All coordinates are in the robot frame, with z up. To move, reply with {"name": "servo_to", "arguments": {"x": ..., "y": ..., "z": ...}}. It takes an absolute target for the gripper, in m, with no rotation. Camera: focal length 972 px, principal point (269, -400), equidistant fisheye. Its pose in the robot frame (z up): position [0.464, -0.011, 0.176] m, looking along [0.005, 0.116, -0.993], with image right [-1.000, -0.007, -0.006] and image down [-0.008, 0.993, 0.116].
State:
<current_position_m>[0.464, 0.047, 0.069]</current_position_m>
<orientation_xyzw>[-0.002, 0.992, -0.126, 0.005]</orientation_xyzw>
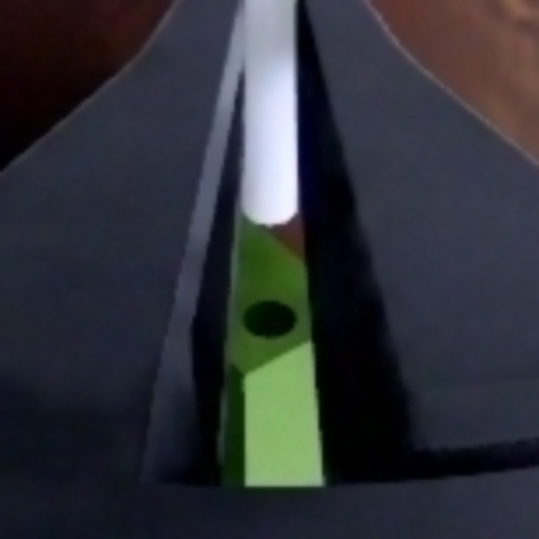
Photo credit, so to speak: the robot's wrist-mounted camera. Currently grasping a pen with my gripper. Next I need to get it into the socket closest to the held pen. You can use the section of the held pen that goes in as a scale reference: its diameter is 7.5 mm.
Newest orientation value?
[-0.002, 0.992, -0.126, 0.005]
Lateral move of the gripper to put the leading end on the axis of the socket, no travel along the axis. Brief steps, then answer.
Now at [0.464, 0.047, 0.069]
Move by [0.000, 0.000, -0.002]
x: 0.464 + 0.000 = 0.464
y: 0.047 + 0.000 = 0.047
z: 0.069 - 0.002 = 0.067
Final answer: {"name": "servo_to", "arguments": {"x": 0.464, "y": 0.047, "z": 0.067}}
